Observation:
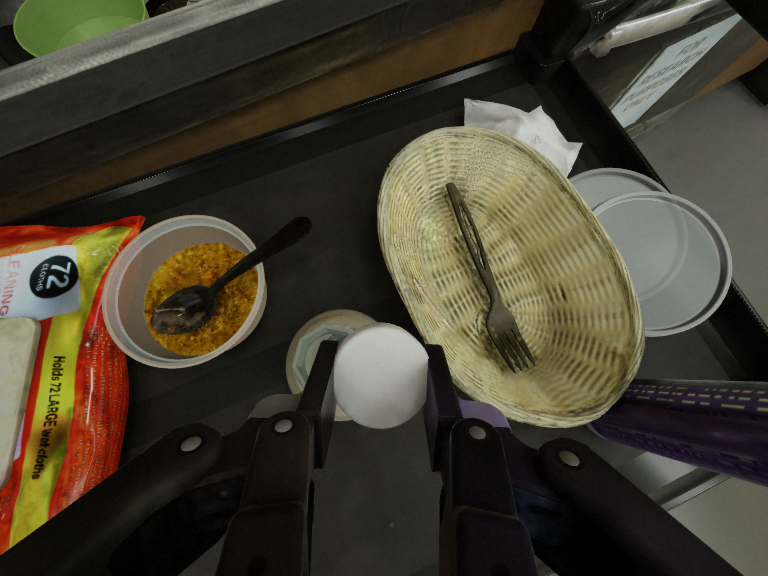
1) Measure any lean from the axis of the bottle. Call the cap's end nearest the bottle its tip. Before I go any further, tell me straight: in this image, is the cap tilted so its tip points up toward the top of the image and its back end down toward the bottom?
Yes
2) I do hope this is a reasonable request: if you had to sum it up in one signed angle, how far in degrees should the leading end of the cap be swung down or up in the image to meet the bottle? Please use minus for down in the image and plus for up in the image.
-12.6°
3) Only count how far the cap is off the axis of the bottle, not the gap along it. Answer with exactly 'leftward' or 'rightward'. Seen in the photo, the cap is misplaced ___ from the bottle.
rightward
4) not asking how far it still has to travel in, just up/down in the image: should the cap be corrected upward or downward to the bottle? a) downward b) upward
b
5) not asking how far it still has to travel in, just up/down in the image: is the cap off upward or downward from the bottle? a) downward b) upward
a
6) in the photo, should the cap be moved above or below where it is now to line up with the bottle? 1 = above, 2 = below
1
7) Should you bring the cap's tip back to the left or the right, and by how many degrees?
The right, 3.6°
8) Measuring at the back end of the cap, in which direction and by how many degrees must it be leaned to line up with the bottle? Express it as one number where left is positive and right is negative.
+3.6°
